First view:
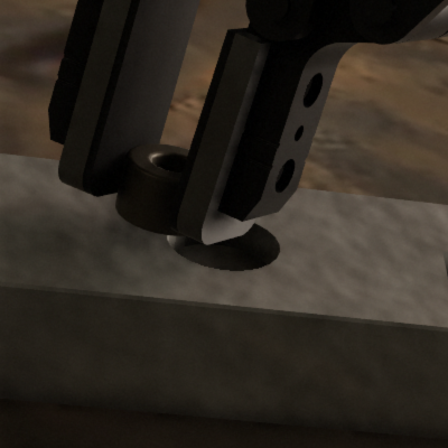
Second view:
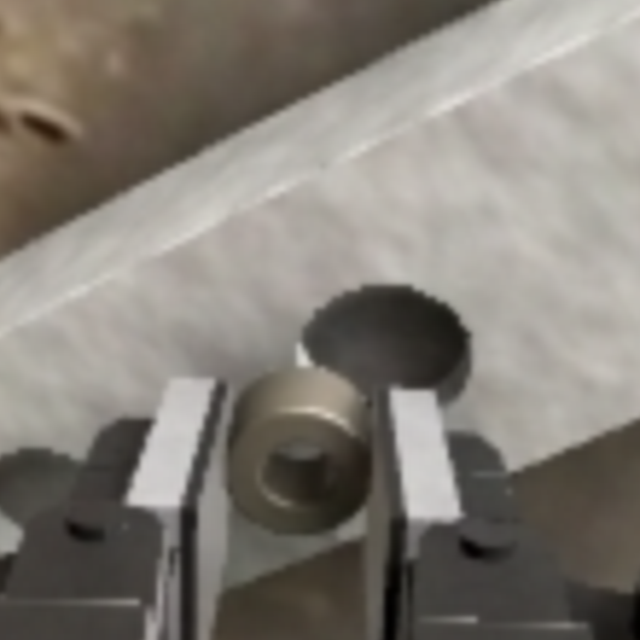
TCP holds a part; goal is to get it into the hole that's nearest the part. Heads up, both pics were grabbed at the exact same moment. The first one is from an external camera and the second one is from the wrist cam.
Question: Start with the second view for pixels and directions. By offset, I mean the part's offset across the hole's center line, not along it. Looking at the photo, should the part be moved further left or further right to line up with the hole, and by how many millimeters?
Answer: Further right, 9 mm
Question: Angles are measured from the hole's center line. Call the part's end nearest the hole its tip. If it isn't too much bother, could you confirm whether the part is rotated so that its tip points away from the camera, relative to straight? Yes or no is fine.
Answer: Yes
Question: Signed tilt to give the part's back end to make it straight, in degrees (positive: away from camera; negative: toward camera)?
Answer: +6°
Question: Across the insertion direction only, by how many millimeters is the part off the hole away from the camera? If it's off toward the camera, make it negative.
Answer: +7 mm
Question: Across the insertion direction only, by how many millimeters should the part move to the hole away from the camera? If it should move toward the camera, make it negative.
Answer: -7 mm
